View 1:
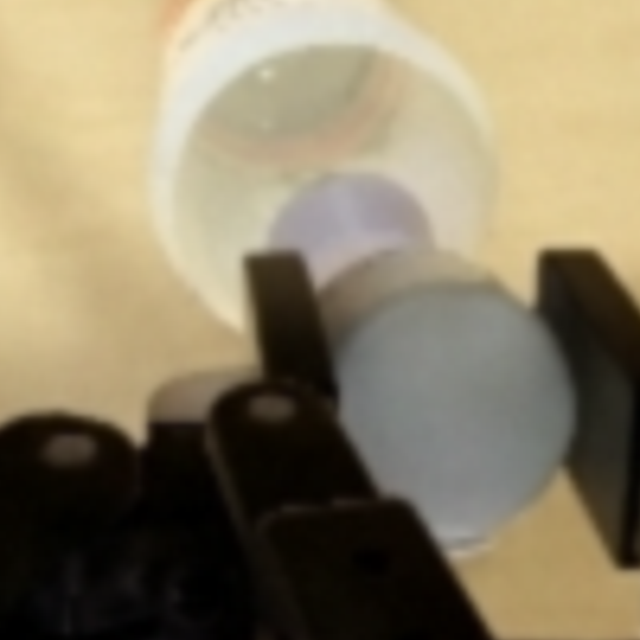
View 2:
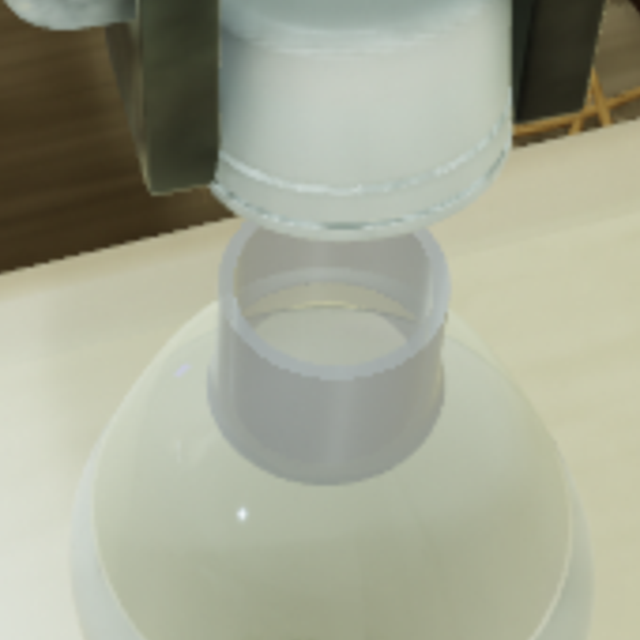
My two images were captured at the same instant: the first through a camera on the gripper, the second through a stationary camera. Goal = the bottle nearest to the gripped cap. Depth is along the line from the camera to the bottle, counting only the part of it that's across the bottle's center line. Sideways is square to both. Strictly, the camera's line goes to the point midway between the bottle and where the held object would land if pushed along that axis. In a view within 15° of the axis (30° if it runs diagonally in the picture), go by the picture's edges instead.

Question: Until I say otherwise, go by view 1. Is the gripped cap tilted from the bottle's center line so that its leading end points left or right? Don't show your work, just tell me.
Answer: Left

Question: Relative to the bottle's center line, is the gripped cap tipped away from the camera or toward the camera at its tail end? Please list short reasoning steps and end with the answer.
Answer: Leading end at [409, 365]
20 mm back along its center line: [439, 398]
If it were straight, that would be at [437, 440]
The difference has a component of 36.1 px toward the camera
At about 7.83 px/mm, that's 36.1 / 7.83 = 4.6 mm
Its tail end leans asin(4.6 / 20) = 13° that way, so its leading end points away from the camera
So: Toward

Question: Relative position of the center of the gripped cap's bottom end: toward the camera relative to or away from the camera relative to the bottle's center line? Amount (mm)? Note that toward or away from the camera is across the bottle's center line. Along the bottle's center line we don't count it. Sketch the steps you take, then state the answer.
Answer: View 1: leading end at [409, 365], bottle at [371, 309]
View 2: leading end at [351, 143], bottle at [334, 279]
Let g be the gap along the axis, d the offset away from view 1's camera, and s the offset to the right in view 1
s ≈ 2.1 mm
In view 1 it looks 8.4 mm out along the axis: 0.41 g + 0.91 d - 0.01 s = 8.4
In view 2 it looks 13.9 mm out along the axis: 0.56 g - 0.66 d + 0.5 s = 13.9
Solving: g = 22.1 mm, d = -0.7 mm
So: 0.7 mm toward

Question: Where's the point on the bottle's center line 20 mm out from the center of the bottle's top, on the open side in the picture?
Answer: [392, 368]

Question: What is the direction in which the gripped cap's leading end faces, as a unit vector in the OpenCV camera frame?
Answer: [-0.06, -0.01, 1.00]

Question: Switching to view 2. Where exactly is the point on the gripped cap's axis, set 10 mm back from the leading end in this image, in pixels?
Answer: [348, 63]

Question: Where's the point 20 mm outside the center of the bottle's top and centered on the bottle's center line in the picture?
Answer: [337, 170]

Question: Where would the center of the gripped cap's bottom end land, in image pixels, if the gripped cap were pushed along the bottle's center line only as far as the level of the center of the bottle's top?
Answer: [347, 266]

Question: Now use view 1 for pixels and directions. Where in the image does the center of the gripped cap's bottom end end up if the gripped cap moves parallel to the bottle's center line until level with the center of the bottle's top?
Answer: [383, 300]
